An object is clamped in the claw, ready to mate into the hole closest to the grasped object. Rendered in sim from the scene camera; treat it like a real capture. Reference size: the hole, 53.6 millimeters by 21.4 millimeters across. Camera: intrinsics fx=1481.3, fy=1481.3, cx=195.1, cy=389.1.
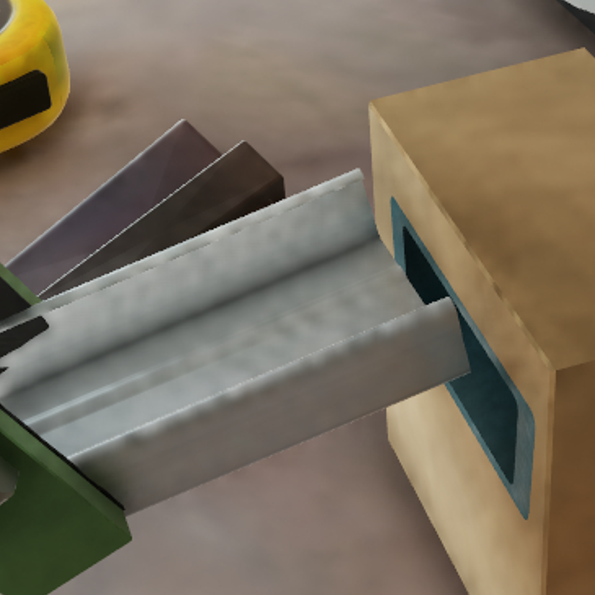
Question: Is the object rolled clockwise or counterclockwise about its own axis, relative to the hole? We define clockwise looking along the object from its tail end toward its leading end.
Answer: Counterclockwise
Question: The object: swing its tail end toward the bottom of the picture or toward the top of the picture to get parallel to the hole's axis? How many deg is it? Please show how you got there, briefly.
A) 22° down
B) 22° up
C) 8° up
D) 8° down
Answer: Leading end at (412, 267)
50 mm back along its center line: (150, 377)
If it were straight, that would be at (138, 338)
The difference has a component of 40.2 px toward the bottom of the picture
At about 5.74 px/mm, that's 40.2 / 5.74 = 7.0 mm
Its tail end leans asin(7.0 / 50) = 8° that way, so its leading end points toward the top of the picture
Answer: C
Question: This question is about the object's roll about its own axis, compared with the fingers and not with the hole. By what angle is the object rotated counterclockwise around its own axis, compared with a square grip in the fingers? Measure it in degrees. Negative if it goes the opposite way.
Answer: 3
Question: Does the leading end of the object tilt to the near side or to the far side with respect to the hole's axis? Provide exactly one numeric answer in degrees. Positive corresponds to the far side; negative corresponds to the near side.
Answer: -6
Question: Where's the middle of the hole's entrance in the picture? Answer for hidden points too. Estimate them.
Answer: (456, 351)
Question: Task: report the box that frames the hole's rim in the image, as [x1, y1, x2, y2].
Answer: [402, 222, 517, 494]
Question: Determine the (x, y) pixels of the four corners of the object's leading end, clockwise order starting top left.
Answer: (357, 165), (455, 305), (475, 380), (377, 235)
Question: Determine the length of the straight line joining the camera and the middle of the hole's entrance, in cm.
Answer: 26.8 cm
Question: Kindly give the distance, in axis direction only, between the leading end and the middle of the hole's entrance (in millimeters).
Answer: 4.5 mm
